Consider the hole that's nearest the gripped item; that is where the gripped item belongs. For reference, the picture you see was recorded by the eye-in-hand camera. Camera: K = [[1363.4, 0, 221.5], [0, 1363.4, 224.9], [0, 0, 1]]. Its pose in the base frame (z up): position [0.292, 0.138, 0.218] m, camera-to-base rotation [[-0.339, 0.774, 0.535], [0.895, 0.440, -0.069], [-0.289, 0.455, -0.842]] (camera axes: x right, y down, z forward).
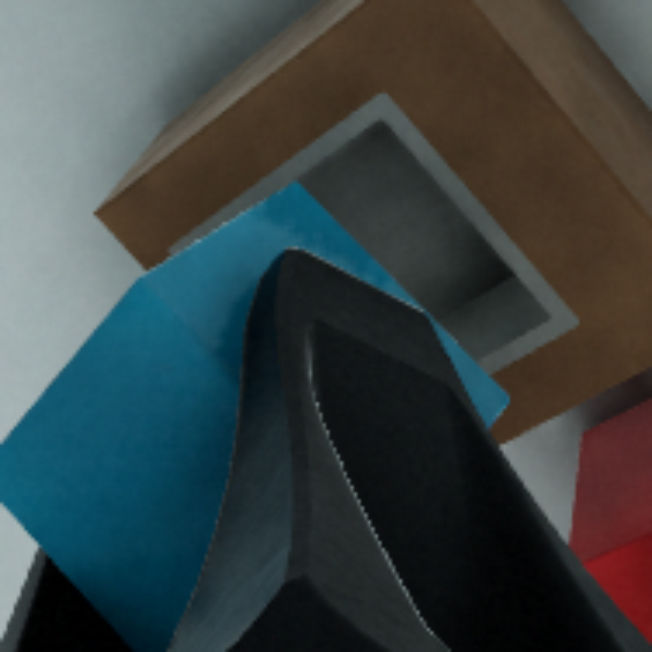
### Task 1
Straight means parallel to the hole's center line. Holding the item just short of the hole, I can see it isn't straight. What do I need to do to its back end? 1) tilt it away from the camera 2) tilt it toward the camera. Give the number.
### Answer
1
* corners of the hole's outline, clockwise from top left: (190, 254), (381, 117), (553, 318), (352, 433)

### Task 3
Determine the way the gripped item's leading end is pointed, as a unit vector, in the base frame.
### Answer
[0.05, 0.24, -0.97]

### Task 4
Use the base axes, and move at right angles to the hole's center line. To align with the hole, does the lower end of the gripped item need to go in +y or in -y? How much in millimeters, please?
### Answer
+y, 2.2 mm

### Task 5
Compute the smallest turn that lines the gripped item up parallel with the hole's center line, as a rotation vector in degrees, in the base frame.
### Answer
[-14, 3, 0]
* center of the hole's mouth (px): (366, 285)

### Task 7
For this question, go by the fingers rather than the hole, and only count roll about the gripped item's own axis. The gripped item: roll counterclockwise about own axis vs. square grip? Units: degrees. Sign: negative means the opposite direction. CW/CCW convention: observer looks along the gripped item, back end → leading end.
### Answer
1
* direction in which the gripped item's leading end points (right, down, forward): [0.48, -0.30, 0.83]
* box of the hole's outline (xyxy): [190, 117, 553, 433]

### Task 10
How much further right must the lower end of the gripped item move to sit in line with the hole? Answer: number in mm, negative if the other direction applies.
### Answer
2.0

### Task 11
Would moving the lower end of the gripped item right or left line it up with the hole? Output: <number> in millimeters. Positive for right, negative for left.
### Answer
2.0
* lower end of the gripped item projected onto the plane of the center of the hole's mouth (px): (359, 268)

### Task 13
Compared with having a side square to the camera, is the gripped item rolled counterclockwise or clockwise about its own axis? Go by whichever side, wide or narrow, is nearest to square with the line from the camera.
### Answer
counterclockwise
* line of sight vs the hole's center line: 32°
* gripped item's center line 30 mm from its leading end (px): (206, 473)
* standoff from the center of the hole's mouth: 30.1 mm

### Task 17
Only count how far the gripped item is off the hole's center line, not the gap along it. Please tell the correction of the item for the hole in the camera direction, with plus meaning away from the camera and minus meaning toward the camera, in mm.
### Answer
+2.4 mm
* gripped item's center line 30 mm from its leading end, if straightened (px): (255, 514)

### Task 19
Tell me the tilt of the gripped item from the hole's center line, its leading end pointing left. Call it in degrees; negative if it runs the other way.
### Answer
-14

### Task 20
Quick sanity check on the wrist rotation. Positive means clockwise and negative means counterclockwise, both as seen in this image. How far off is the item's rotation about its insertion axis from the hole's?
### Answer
-12°

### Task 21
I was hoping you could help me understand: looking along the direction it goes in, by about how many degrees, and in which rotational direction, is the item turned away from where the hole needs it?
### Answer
12° counterclockwise
